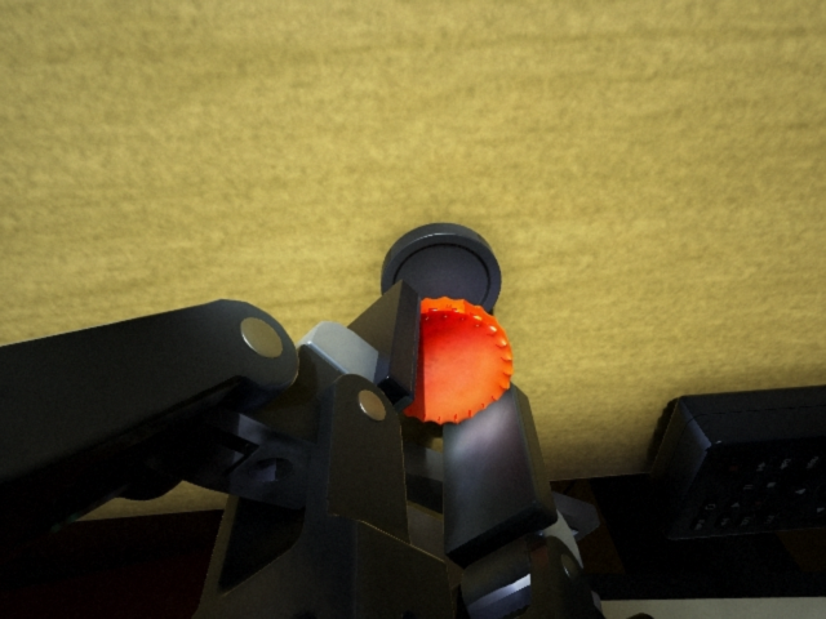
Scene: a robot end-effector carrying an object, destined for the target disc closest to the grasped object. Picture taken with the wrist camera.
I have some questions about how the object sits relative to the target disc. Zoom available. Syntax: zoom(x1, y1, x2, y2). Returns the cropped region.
zoom(330, 170, 610, 450)
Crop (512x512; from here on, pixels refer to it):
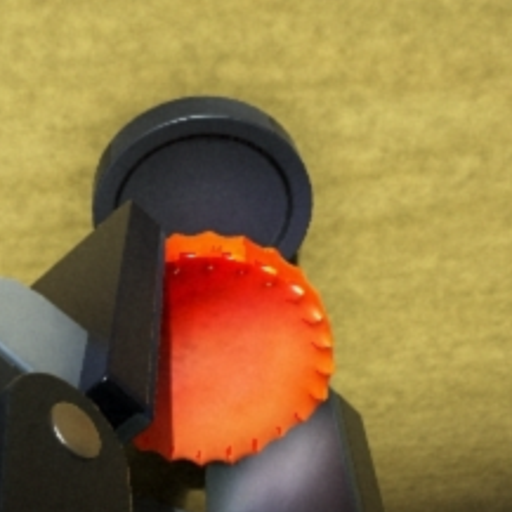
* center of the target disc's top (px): (203, 216)
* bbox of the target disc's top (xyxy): [92, 114, 313, 303]
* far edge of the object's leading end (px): (221, 435)
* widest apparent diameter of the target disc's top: 224 px
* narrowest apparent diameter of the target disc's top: 186 px
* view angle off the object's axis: 33°
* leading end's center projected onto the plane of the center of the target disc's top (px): (190, 252)
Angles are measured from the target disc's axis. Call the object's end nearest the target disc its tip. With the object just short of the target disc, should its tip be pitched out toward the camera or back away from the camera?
Out toward the camera
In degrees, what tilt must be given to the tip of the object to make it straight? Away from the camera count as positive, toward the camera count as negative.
-8°
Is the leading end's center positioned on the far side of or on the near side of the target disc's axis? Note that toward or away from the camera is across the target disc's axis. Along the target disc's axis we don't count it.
far side
